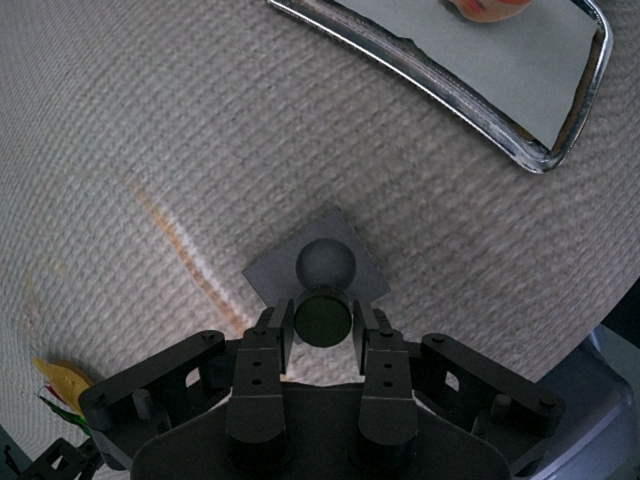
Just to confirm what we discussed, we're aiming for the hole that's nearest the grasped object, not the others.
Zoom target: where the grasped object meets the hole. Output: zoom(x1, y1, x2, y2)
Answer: zoom(240, 190, 410, 360)
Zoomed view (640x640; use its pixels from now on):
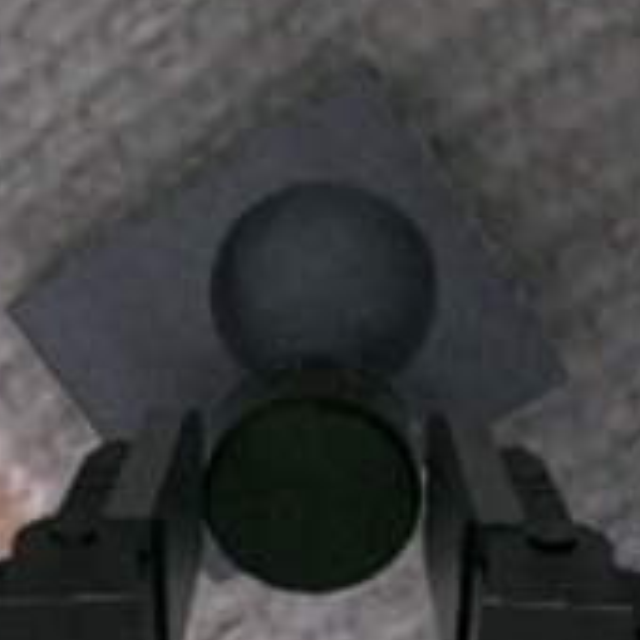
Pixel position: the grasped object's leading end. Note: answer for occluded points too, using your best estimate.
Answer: (313, 450)
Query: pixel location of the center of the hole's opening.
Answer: (323, 293)
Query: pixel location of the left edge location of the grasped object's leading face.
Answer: (206, 444)
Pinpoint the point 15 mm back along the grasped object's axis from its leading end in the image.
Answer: (311, 493)
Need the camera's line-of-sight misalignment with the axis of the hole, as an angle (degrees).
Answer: 17 deg
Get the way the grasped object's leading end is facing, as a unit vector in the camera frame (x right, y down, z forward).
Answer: [0.02, -0.20, 0.98]
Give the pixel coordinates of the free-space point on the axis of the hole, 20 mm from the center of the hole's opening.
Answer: (321, 334)
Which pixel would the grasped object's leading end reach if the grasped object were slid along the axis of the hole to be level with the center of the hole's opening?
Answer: (315, 410)
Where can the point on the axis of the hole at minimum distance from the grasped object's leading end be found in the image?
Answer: (321, 325)
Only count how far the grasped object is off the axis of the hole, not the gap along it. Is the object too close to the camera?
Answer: No.
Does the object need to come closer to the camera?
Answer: Yes.
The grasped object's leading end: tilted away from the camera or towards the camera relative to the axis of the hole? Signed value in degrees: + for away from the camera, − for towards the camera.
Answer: 0
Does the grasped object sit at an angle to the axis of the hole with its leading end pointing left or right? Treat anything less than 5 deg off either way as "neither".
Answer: neither
